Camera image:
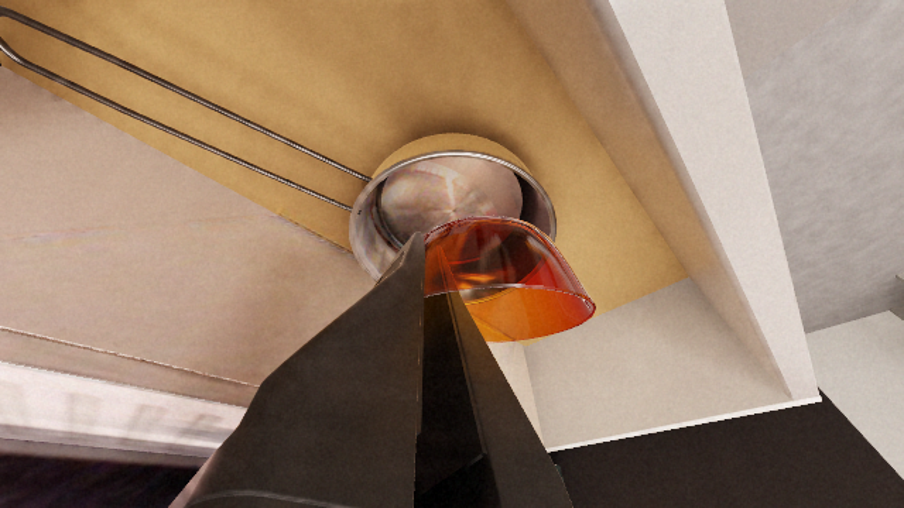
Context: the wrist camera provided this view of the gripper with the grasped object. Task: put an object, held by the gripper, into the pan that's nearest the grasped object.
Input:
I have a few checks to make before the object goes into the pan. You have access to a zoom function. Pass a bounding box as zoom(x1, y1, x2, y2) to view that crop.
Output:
zoom(210, 0, 700, 490)
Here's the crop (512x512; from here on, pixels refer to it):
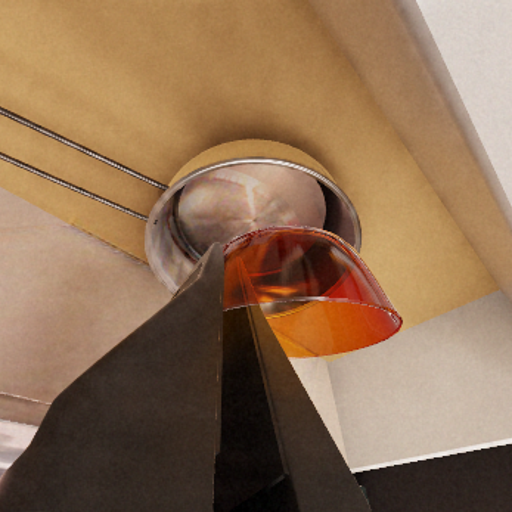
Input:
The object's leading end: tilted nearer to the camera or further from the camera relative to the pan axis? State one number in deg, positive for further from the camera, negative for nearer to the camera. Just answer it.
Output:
-16
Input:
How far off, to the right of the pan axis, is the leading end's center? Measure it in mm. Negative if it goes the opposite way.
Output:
12.0
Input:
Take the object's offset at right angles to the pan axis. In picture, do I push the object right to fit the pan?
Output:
No
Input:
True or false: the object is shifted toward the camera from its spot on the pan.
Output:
True
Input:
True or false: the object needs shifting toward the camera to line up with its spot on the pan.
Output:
False
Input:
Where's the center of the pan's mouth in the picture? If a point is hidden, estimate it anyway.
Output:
[253, 260]
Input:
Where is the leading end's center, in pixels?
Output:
[280, 259]
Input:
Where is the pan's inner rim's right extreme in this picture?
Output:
[355, 252]
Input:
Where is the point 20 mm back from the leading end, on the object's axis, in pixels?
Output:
[284, 303]
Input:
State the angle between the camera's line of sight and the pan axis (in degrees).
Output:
44
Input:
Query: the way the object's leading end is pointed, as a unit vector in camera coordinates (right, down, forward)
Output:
[-0.02, -0.88, 0.48]
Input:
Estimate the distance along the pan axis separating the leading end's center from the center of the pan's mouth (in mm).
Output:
10.3
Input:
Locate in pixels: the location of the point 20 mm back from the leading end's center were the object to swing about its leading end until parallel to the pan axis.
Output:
[285, 296]
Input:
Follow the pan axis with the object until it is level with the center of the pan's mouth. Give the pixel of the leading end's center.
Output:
[278, 243]
